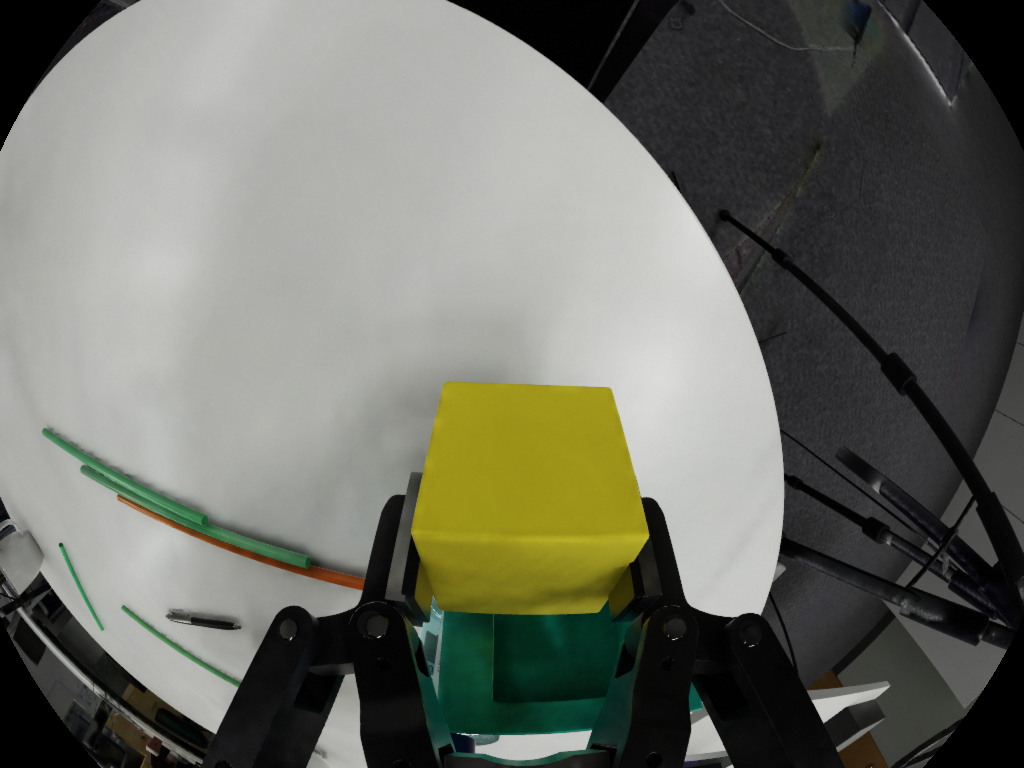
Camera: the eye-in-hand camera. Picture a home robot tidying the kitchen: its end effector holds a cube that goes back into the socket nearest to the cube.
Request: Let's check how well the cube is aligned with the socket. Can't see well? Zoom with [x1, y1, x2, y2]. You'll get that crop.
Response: [380, 350, 750, 720]
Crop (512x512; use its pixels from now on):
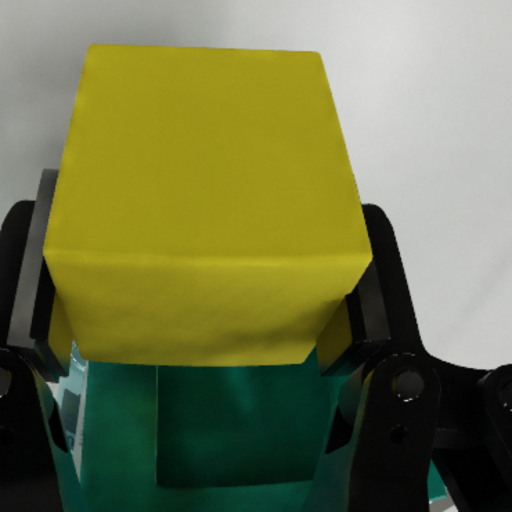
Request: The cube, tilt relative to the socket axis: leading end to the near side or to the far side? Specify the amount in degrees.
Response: 1° to the near side
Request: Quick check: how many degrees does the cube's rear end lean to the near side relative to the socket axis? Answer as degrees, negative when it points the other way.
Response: -1
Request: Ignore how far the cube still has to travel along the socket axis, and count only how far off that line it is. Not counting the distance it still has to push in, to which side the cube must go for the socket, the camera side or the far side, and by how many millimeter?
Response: To the camera side, 19.8 mm.
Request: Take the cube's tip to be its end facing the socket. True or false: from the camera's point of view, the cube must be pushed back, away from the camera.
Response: False
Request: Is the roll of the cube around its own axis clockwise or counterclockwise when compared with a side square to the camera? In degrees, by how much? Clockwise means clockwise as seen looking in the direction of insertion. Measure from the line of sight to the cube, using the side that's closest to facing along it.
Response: 5° counterclockwise
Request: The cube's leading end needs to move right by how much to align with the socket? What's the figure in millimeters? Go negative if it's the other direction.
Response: 24.1
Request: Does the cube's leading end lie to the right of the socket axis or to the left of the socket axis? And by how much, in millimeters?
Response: 24.1 mm left
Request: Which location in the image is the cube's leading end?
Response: x=193, y=270
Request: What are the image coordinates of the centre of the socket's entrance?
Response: x=262, y=383
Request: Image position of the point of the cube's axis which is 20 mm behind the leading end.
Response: x=198, y=227
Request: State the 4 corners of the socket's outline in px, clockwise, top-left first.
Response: x=158, y=292, x=346, y=286, x=376, y=470, x=155, y=487
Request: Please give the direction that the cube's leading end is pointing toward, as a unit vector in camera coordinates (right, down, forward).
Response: [-0.03, 0.79, 0.62]
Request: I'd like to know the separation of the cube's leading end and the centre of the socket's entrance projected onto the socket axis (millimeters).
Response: 11.2
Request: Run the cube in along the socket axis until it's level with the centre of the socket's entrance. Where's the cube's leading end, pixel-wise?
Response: x=191, y=289
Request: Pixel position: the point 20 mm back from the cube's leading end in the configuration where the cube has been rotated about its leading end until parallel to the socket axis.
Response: x=198, y=228
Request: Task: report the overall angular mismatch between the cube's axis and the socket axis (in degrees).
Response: 1
